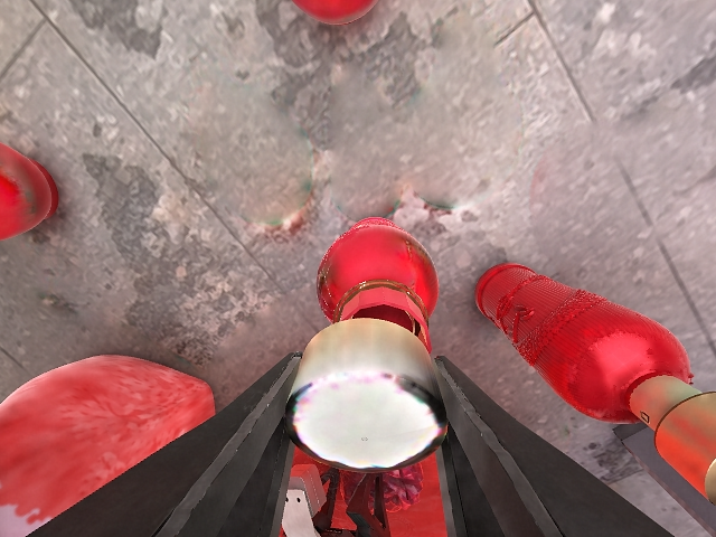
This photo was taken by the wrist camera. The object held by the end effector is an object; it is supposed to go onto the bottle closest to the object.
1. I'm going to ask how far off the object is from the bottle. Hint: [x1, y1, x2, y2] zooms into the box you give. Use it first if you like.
[230, 250, 480, 500]
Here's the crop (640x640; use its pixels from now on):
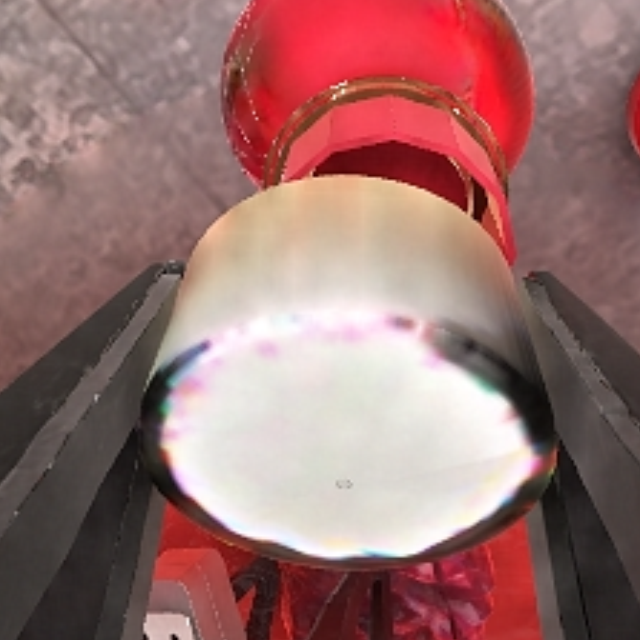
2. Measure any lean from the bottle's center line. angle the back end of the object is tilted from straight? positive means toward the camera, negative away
-13°
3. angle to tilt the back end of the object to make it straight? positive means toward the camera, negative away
+13°
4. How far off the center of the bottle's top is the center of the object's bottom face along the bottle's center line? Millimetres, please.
14.9 mm
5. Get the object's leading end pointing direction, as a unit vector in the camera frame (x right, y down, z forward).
[0.05, -0.46, 0.89]
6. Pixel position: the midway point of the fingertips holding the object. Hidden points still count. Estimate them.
[348, 303]
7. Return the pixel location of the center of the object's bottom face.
[347, 303]
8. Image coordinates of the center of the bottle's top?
[389, 249]
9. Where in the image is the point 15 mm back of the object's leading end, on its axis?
[345, 401]
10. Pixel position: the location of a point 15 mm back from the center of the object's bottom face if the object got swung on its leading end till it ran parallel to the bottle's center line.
[345, 379]
